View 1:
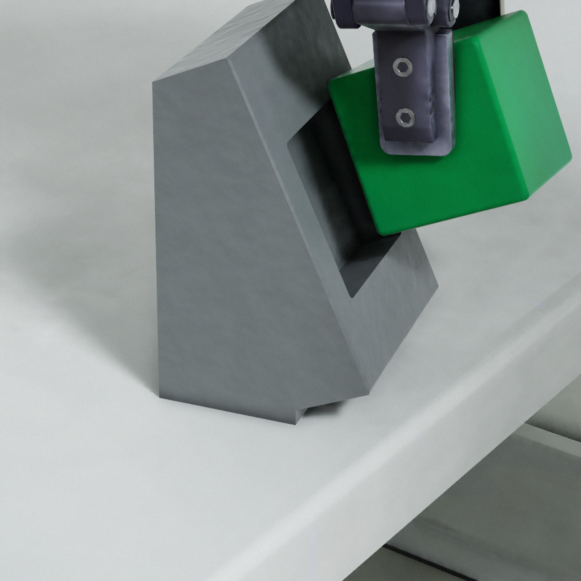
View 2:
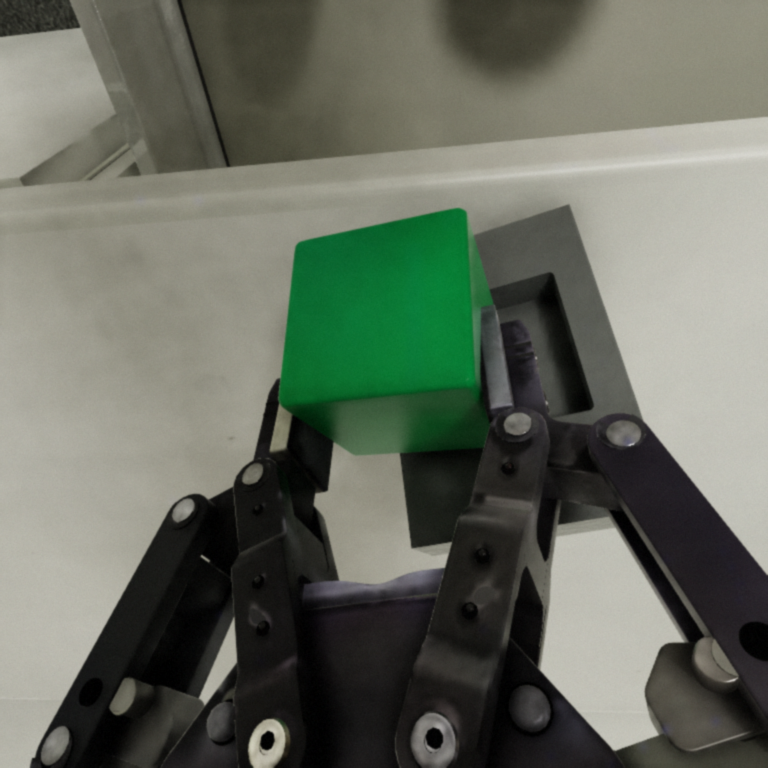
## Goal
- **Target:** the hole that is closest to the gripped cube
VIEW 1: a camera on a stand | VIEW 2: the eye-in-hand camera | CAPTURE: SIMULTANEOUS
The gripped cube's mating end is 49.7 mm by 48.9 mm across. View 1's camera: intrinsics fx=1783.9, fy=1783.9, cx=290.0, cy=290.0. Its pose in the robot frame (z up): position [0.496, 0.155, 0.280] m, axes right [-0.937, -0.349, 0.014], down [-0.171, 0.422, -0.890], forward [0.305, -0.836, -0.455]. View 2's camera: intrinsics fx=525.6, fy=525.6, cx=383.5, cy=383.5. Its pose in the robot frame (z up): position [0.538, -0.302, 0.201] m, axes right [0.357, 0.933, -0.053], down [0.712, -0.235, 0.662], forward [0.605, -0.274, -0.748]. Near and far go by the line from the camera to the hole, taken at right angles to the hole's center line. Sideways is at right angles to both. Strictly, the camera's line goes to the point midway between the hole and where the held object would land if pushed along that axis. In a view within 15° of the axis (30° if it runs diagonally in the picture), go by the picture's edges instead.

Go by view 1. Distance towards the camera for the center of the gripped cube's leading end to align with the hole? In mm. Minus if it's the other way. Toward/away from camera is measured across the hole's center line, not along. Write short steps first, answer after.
View 1: leading end at (380, 142), hole at (347, 190)
View 2: leading end at (424, 379), hole at (494, 355)
Let g be the gap along the axis, d the offset away from view 1's camera, and s the offset downward in view 1
s ≈ -11.3 mm
In view 1 it looks 14.0 mm out along the axis: 0.9 g + 0.43 d = 14.0
In view 2 it looks -23.9 mm across the axis (right is positive): -0.92 d + 0.4 s = -23.9
Solving: g = 5.5 mm, d = 21.1 mm
Final answer: 21.1

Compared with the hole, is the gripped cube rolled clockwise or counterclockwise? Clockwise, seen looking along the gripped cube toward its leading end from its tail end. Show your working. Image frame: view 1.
Across its leading end, its midline runs from (355, 66) to (405, 217)
Matched to the hole, that would run from (351, 69) to (409, 213)
So it's rolled about 8° clockwise
Final answer: Clockwise

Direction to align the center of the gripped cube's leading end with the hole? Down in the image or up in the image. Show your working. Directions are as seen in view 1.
Leading end at (380, 142), hole at (347, 190)
Gap along the axis ≈ 5.6 mm
Pushed straight in, it lands at (365, 147)
Its miss has a component of 36.9 px up in the image
Scale that way ≈ 3.27 px/mm
Offset = 36.9 / 3.27 = 11.3 mm
Final answer: Down

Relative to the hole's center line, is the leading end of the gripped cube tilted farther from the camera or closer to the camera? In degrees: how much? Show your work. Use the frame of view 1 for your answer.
If it were straight, the gripped cube would be seen about 66° from end-on
It's seen about 65° from end-on
Its tail end leans 66 - 65 = 1° closer to the camera, so its leading end points farther from the camera
Final answer: Farther, 1 deg

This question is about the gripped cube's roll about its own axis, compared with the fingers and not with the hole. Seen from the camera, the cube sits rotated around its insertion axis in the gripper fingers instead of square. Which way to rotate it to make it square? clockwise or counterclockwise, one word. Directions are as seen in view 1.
counterclockwise
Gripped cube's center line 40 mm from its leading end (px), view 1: (498, 109)
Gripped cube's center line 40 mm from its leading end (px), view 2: (384, 321)
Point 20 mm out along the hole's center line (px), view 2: (483, 327)
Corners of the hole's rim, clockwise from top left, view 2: (412, 311), (553, 270), (595, 408), (432, 444)
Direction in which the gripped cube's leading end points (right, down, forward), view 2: [0.33, 0.38, 0.87]
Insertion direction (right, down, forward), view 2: [0.35, 0.37, 0.86]
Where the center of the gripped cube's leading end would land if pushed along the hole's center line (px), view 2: (428, 386)
